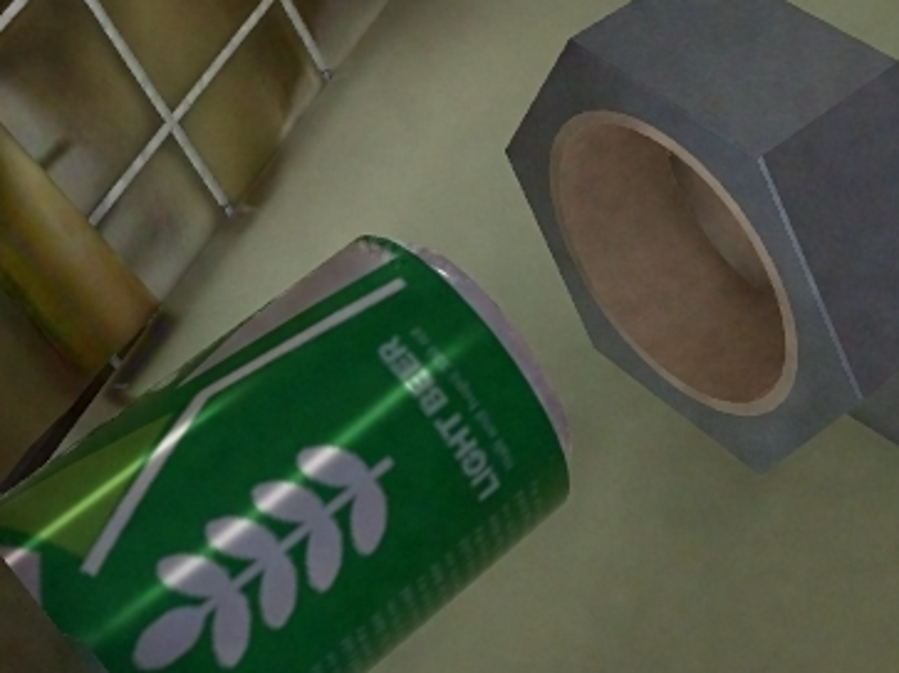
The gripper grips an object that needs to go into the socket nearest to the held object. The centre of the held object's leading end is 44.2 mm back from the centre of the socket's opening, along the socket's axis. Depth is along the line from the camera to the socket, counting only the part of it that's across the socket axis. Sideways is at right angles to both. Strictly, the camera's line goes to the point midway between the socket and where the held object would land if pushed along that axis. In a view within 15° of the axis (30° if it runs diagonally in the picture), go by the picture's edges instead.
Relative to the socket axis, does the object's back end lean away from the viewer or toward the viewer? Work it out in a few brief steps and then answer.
Leading end at (483, 351)
50 mm back along its center line: (271, 518)
If it were straight, that would be at (266, 501)
The difference has a component of 6.8 px away from the viewer
At about 1.46 px/mm, that's 6.8 / 1.46 = 4.7 mm
Its back end leans asin(4.7 / 50) = 5° that way, so its leading end points toward the viewer
Answer: away

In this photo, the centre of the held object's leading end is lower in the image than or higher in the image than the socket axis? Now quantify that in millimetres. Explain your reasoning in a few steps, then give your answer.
Leading end at (483, 351), socket at (666, 265)
Gap along the axis ≈ 44.2 mm
Pushed straight in, it lands at (650, 235)
Its miss has a component of 33.4 px toward the top of the picture
Scale that way ≈ 4.99 px/mm
Offset = 33.4 / 4.99 = 6.7 mm
Answer: 6.7 mm higher

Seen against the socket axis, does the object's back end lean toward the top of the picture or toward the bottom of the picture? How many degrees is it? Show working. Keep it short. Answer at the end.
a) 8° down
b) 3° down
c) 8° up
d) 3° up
Leading end at (483, 351)
50 mm back along its center line: (271, 518)
If it were straight, that would be at (266, 501)
The difference has a component of 16.5 px toward the bottom of the picture
At about 5.7 px/mm, that's 16.5 / 5.7 = 2.9 mm
Its back end leans asin(2.9 / 50) = 3° that way, so its leading end points toward the top of the picture
Answer: b

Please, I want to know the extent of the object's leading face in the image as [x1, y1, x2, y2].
[396, 237, 576, 462]

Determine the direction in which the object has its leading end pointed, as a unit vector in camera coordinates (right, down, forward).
[0.74, -0.53, 0.41]

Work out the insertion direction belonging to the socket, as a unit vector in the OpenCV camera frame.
[0.75, -0.45, 0.49]
